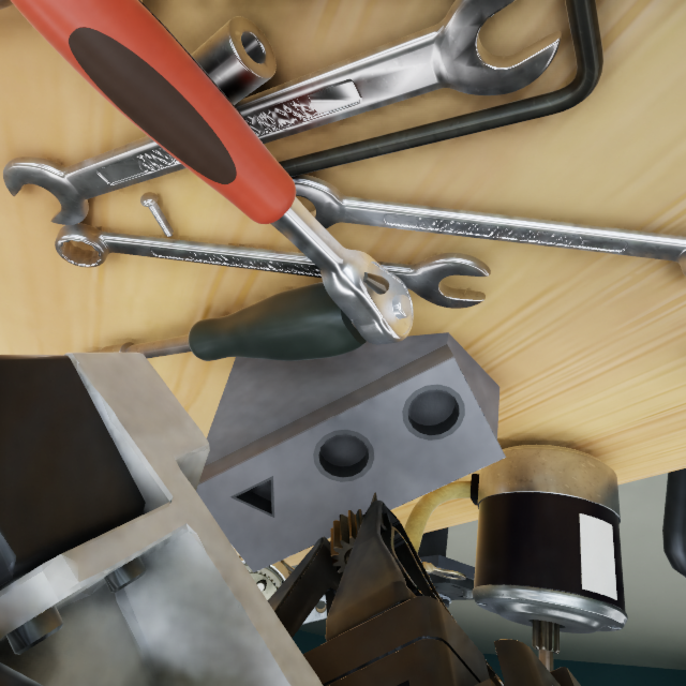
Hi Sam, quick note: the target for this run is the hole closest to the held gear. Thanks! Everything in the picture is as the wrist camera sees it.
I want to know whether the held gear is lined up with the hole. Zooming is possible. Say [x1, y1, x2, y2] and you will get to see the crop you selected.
[270, 400, 450, 580]
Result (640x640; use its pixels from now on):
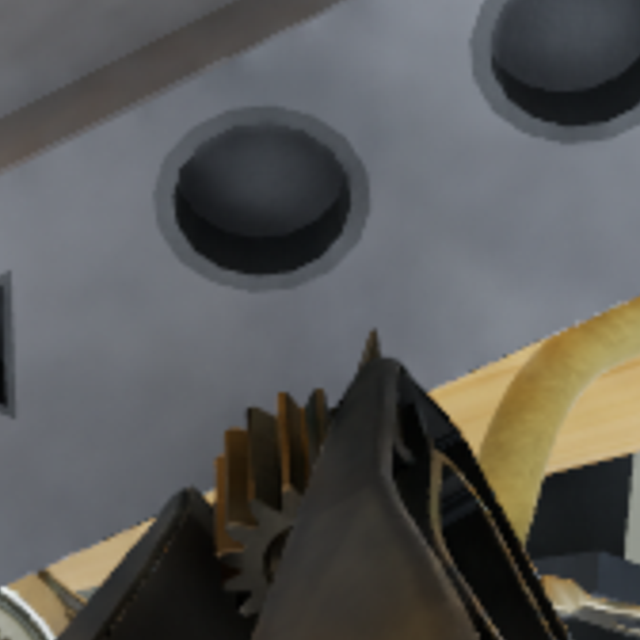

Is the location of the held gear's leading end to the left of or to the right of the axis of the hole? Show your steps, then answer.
Leading end at [309, 463], hole at [262, 200]
Gap along the axis ≈ 36.5 mm
Pushed straight in, it lands at [296, 247]
Its miss has a component of 31.8 px to the right
Scale that way ≈ 8.69 px/mm
Offset = 31.8 / 8.69 = 3.7 mm
Answer: Right

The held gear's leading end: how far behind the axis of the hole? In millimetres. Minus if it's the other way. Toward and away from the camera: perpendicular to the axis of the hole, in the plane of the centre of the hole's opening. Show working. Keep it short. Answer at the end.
Leading end at [309, 463], hole at [262, 200]
Gap along the axis ≈ 36.5 mm
Pushed straight in, it lands at [296, 247]
Its miss has a component of 48.0 px away from the viewer
Scale that way ≈ 7.42 px/mm
Offset = 48.0 / 7.42 = 6.5 mm
Answer: 6.5

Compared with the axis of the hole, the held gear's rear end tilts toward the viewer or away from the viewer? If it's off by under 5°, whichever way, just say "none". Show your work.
If it were straight, the held gear would be seen about 40° from end-on
It's seen about 42° from end-on
Its rear end leans 42 - 40 = 2° away from the viewer, so its leading end points toward the viewer
Answer: none
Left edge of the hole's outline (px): [173, 205]
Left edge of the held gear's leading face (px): [214, 468]
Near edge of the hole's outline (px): [258, 123]
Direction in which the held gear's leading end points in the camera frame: [-0.03, -0.38, 0.93]
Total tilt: 1°
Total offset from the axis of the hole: 7.4 mm
